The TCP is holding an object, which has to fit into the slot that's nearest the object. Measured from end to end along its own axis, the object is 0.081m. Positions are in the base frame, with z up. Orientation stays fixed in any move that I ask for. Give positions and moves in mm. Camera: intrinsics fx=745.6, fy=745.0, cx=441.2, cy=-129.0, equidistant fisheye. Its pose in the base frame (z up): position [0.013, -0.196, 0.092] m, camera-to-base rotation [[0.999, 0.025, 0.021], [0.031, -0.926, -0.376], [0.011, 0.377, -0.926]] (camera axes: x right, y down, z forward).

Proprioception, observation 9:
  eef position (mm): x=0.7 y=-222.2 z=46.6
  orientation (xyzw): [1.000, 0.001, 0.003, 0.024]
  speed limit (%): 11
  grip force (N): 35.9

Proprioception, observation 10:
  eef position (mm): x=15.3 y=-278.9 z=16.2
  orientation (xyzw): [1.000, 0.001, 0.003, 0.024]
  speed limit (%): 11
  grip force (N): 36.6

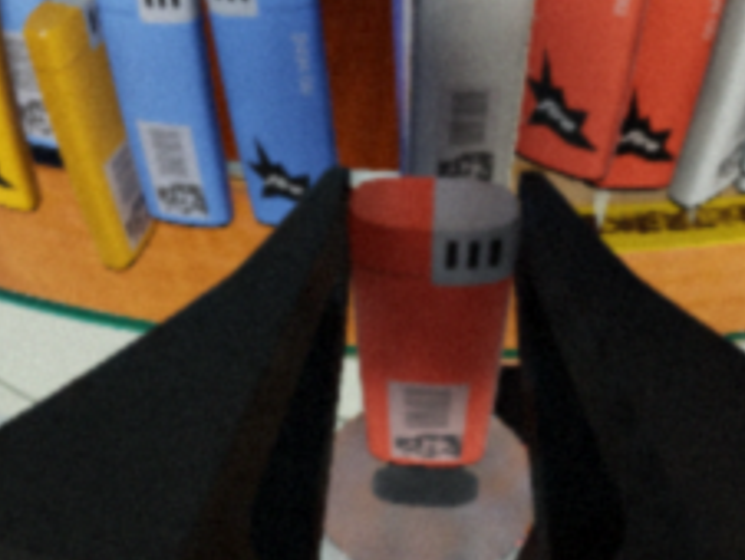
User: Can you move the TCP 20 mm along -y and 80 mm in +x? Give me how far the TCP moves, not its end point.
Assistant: x=80.0 y=-20.0 z=0.0

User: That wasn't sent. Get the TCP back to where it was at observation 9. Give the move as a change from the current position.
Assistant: x=-14.6 y=56.7 z=30.4

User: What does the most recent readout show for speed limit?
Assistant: 11%

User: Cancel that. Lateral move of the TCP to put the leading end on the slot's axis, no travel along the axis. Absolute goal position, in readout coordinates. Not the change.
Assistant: x=15.5 y=-278.9 z=15.2
